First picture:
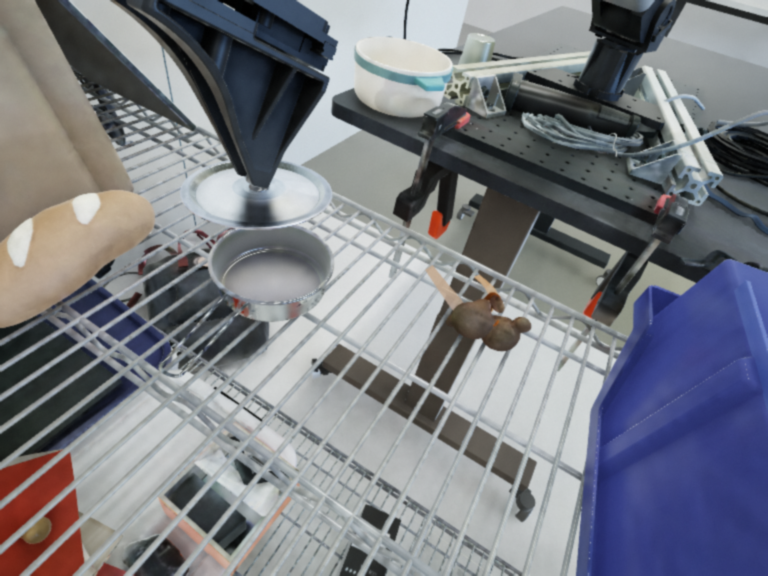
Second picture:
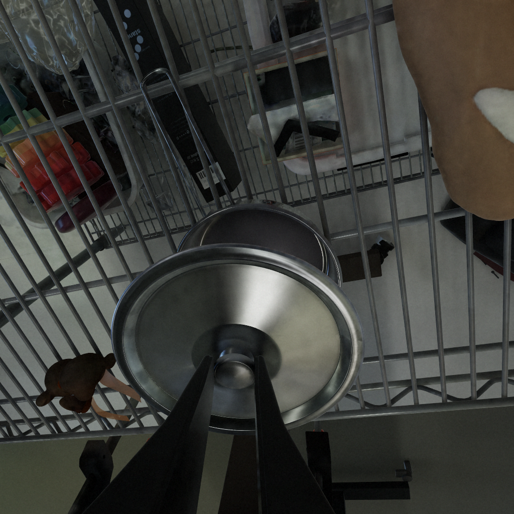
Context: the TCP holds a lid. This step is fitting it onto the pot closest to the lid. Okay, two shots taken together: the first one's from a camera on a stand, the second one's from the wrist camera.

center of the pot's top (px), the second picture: (255,286)
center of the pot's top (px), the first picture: (273,258)
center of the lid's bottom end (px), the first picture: (259,193)
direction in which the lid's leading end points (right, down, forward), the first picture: [-0.13, 0.76, 0.64]
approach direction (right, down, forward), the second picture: [0.13, -0.44, 0.89]
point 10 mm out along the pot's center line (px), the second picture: (252,296)
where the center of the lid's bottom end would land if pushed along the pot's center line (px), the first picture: (262,261)
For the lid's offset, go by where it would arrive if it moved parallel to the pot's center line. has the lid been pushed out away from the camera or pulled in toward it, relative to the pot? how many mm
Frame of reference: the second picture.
pulled in toward the camera, 8.6 mm
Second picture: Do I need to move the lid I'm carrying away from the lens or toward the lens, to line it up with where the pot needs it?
I need to move it away from the lens.
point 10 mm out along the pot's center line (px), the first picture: (273,248)
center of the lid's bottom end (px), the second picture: (237,350)
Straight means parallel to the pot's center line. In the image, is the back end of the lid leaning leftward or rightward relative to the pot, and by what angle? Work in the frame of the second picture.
Rightward, 5.7°
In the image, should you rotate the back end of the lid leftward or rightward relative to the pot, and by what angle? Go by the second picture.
Leftward, 5.7°
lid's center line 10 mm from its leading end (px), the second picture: (235,369)
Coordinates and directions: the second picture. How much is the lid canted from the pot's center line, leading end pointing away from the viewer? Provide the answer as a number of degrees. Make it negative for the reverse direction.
-1.0
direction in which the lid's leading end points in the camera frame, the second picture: [0.04, -0.48, 0.87]
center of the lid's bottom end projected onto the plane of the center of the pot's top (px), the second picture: (257,273)
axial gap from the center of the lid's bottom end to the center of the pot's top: 63.2 mm
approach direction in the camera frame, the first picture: [-0.16, 0.69, 0.70]
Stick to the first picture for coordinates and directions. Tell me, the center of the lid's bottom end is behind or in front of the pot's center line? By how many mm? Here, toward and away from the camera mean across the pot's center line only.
in front, 3.2 mm
